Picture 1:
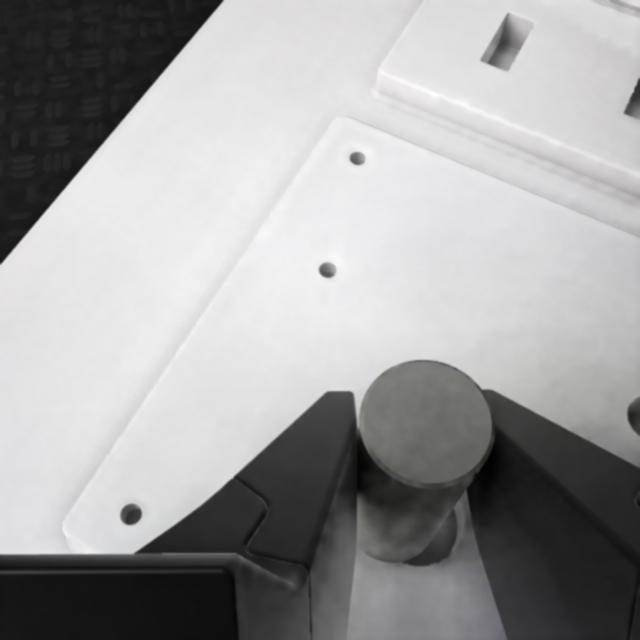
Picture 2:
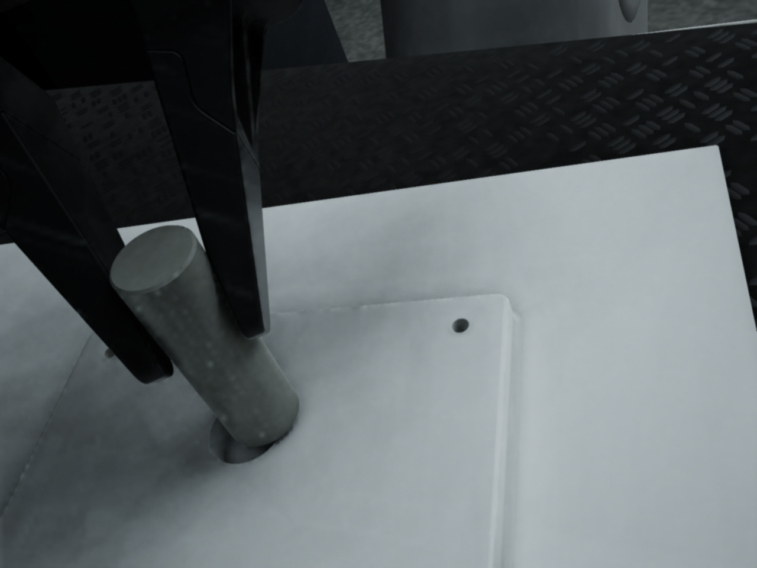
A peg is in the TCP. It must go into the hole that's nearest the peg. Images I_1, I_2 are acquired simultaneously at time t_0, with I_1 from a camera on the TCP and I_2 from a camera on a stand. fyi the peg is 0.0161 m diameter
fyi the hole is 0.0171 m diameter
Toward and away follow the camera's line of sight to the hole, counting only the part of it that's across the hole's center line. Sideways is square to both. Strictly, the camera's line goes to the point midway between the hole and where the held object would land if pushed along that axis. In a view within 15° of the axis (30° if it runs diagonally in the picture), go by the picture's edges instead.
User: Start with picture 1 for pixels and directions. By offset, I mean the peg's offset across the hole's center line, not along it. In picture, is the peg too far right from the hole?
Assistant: No
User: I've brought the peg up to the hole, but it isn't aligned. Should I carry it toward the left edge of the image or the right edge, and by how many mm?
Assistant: The right edge, 4.8 mm
